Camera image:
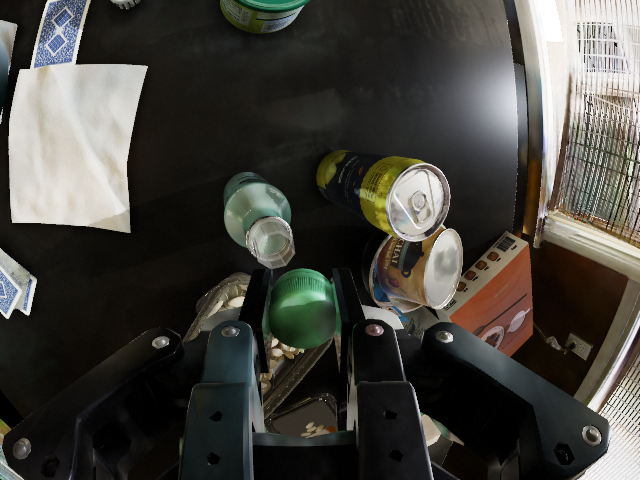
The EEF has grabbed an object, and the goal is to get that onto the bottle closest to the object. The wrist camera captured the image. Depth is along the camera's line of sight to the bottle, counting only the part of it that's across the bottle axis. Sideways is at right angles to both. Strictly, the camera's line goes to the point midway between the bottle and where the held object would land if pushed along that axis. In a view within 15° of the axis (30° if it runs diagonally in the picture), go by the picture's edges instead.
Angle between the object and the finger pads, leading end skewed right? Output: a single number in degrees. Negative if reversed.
0
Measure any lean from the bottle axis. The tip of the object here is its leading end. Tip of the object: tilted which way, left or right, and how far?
15° to the right
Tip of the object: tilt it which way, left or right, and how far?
15° to the left
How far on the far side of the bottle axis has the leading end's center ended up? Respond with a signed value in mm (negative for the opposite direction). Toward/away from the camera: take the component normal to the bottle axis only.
8
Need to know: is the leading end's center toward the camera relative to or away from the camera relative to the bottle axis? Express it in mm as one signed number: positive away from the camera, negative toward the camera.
8
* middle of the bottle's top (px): (275, 250)
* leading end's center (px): (302, 295)
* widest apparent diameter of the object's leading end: 62 px
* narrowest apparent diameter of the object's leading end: 52 px
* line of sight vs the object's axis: 31°
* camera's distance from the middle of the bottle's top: 14.6 cm
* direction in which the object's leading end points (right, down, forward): [-0.05, -0.34, 0.94]
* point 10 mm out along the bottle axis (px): (279, 257)
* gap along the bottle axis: 36 mm
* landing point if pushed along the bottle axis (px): (283, 261)
